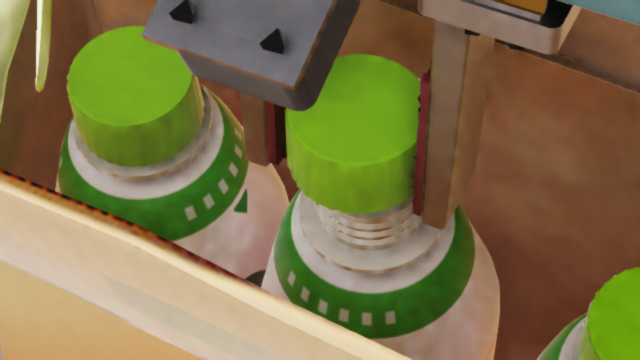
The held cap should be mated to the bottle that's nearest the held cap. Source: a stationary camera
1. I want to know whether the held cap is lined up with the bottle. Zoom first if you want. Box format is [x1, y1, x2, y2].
[250, 50, 530, 330]
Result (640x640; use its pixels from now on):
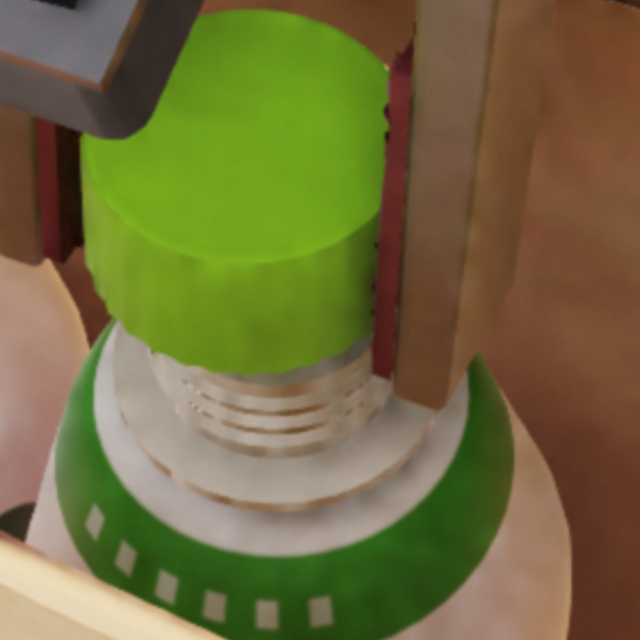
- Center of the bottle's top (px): (275, 279)
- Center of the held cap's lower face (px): (250, 238)
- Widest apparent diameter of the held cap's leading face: 332 px
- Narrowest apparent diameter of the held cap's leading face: 264 px
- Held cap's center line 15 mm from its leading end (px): (247, 139)
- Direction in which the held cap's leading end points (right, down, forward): [0.04, 0.59, 0.81]
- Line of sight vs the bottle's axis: 33.4°
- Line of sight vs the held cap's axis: 37.0°
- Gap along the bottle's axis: 15.2 mm
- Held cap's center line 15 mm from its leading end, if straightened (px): (245, 146)
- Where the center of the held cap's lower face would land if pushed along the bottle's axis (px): (255, 325)

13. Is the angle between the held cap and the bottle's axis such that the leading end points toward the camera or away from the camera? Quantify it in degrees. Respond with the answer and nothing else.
Toward, 2.9°

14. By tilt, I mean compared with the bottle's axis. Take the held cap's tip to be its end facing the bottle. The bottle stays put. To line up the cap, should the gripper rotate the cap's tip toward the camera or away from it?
Rotate the tip 2.9° away from the camera.

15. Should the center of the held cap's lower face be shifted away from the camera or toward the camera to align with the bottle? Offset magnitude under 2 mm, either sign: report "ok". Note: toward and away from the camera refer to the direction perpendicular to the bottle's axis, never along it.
Away

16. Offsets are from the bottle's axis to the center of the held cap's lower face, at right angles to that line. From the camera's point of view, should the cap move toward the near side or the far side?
Toward the far side.

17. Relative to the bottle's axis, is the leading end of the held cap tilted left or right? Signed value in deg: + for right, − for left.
-1.1

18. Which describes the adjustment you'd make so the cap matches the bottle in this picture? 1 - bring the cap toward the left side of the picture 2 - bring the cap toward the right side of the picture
2

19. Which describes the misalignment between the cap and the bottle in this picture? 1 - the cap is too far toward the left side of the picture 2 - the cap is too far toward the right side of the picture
1
